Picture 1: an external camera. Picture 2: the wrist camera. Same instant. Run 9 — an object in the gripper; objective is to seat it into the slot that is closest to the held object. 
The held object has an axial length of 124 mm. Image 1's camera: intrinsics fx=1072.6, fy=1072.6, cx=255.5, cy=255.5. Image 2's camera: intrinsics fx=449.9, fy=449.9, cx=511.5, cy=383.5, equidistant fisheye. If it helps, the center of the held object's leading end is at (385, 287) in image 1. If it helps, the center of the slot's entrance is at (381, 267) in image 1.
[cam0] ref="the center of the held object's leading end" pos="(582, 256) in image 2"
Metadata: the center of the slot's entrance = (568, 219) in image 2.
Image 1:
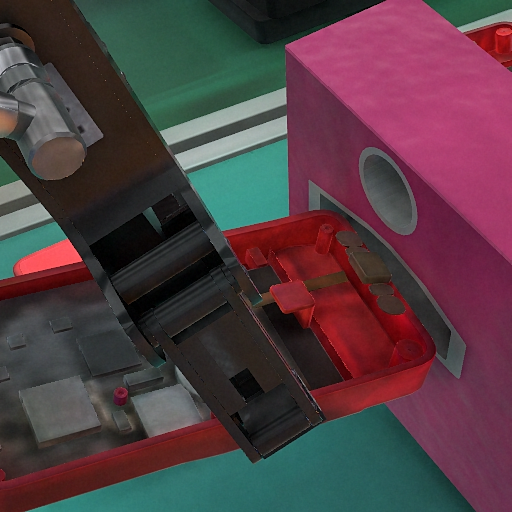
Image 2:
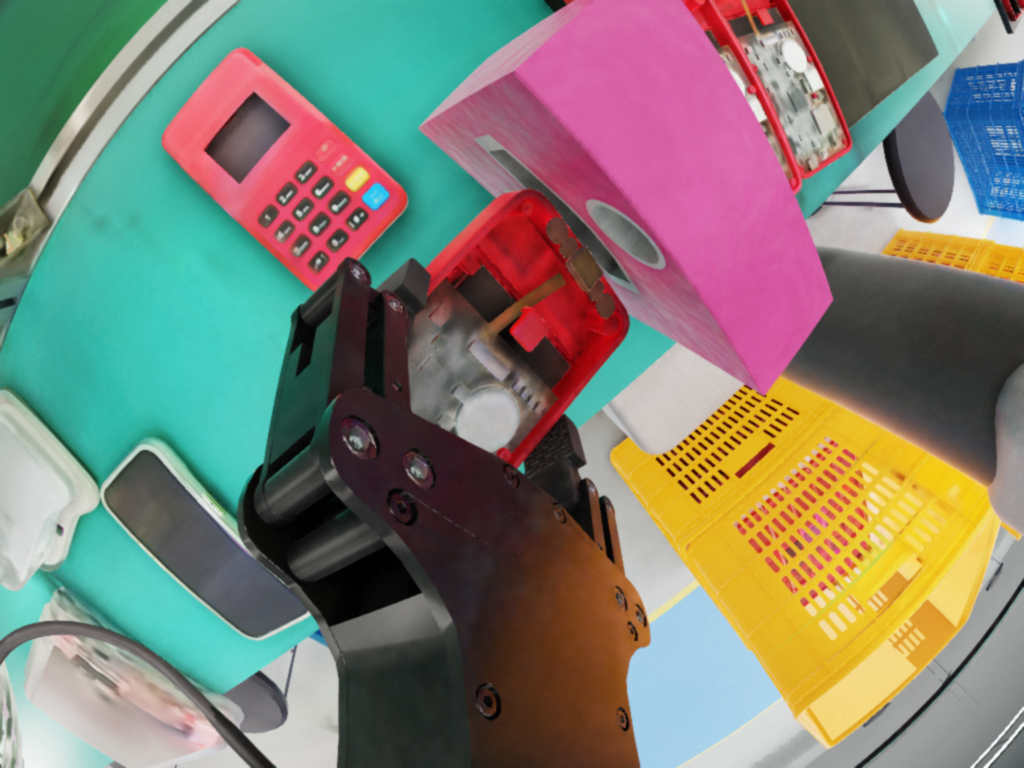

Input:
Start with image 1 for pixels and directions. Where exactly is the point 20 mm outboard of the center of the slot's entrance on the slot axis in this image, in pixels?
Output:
(325, 297)
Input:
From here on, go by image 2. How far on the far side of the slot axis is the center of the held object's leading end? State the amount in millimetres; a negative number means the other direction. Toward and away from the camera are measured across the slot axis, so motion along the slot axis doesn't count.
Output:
0
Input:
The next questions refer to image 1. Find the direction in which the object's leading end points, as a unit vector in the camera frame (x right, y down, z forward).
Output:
[0.90, -0.21, 0.39]
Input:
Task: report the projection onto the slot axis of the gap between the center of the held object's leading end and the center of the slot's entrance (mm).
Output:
6
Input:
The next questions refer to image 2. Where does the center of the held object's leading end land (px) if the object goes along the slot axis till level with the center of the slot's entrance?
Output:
(595, 242)
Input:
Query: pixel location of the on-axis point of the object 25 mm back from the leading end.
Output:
(532, 313)
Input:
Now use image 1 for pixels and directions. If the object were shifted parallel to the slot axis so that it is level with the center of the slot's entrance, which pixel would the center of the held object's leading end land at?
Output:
(402, 277)
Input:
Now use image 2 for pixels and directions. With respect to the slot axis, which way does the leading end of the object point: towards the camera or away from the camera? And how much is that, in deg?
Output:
14° away
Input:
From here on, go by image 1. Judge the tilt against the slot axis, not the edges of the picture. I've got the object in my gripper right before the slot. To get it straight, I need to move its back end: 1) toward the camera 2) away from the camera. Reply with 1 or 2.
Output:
2
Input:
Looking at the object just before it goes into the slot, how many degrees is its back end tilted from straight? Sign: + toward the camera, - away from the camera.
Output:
+6°
